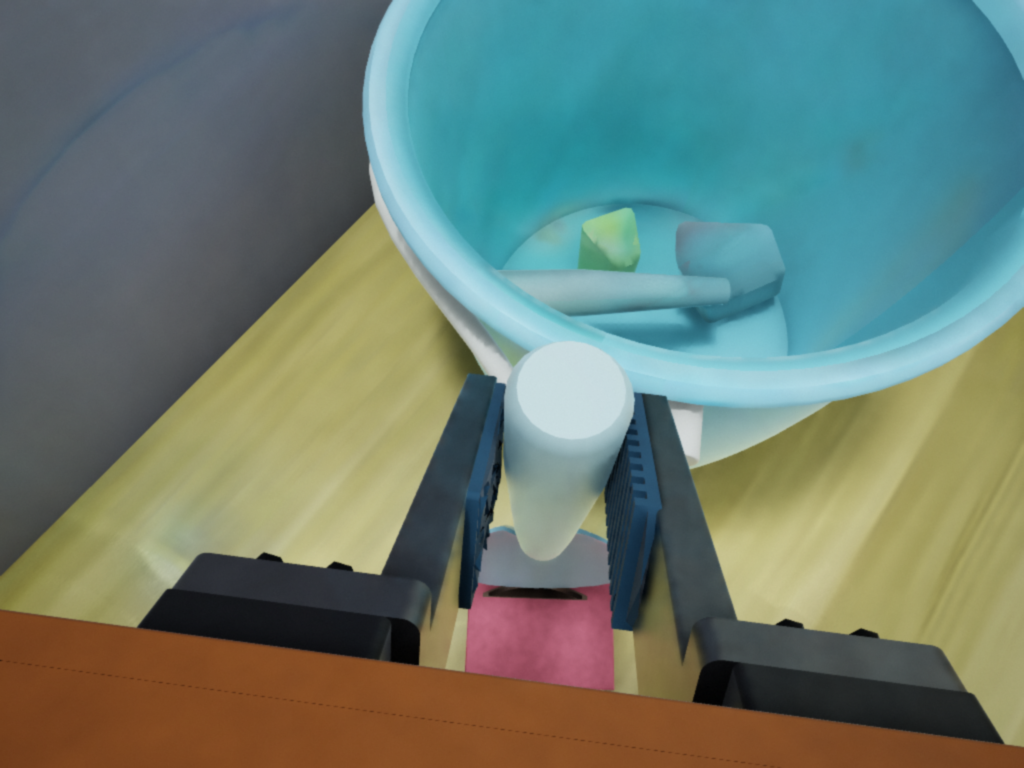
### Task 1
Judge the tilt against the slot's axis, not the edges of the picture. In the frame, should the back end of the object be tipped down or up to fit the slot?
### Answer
down
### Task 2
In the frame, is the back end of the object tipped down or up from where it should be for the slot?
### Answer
up
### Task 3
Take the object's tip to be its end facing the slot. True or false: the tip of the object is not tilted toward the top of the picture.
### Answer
True
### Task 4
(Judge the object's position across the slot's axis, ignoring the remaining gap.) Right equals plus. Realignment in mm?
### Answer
2.2 mm
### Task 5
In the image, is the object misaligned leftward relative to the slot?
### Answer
Yes
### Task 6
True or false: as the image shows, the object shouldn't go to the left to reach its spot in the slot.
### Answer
True
